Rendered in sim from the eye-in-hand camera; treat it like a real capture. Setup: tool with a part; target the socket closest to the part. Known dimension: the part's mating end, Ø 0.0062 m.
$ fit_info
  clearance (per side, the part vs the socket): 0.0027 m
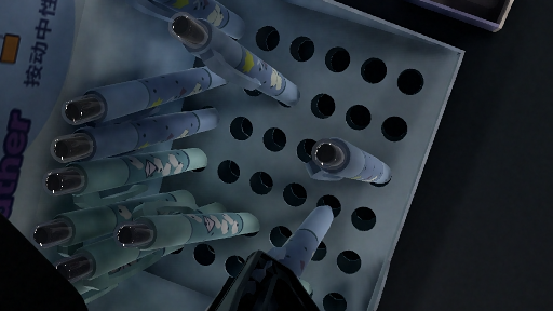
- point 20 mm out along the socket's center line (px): (322,217)
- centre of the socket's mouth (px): (328,207)
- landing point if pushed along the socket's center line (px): (329,206)
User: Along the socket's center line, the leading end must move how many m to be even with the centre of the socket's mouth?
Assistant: Hard to tell from nearly end-on: roughly 0.0000 to 0.0100 m. A look from the side would help.
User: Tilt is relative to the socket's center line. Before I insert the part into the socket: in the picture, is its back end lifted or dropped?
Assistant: Dropped
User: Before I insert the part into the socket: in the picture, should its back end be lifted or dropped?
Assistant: Lifted
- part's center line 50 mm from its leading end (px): (304,241)
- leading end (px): (328,208)
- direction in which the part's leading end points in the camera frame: [0.27, -0.17, 0.95]
